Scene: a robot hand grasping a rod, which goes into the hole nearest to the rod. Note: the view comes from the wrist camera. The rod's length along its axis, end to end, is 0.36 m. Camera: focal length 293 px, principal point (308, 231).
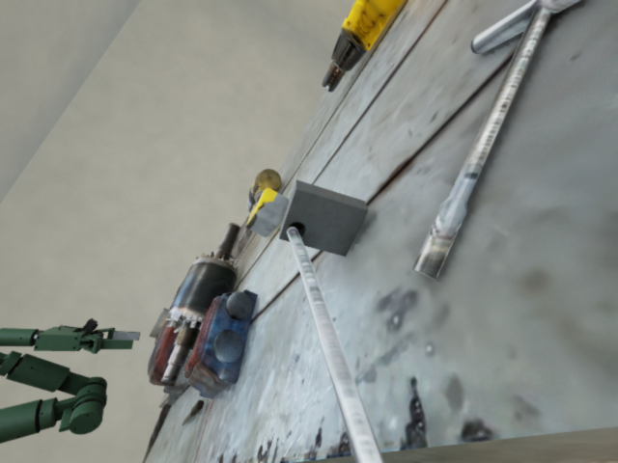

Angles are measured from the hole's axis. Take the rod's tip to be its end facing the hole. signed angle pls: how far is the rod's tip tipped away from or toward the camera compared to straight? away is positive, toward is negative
+3.2°
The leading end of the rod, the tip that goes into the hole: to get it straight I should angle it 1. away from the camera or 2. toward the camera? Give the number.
2
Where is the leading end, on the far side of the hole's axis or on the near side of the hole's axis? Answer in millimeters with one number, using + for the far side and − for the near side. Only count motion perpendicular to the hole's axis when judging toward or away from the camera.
0.9
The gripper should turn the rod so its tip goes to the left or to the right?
So the tip goes to the right.
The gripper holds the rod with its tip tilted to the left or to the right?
The tip is tilted to the left.
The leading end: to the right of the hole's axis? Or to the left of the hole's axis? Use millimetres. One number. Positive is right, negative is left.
-3.7
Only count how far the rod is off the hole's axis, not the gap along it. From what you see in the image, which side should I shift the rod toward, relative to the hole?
The right
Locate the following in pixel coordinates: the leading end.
(292, 231)
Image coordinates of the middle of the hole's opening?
(296, 230)
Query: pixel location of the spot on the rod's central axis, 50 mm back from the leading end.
(302, 265)
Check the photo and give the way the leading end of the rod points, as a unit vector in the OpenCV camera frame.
[-0.19, -0.47, 0.86]
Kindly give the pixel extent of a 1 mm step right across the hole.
1.2
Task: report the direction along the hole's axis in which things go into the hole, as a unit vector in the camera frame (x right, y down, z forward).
[-0.03, -0.52, 0.86]
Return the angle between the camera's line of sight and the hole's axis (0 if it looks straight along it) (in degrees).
30.8°
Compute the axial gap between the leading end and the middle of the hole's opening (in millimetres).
1.3 mm
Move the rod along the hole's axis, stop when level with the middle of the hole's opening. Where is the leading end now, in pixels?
(292, 230)
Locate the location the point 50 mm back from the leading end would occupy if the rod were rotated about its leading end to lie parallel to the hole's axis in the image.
(290, 269)
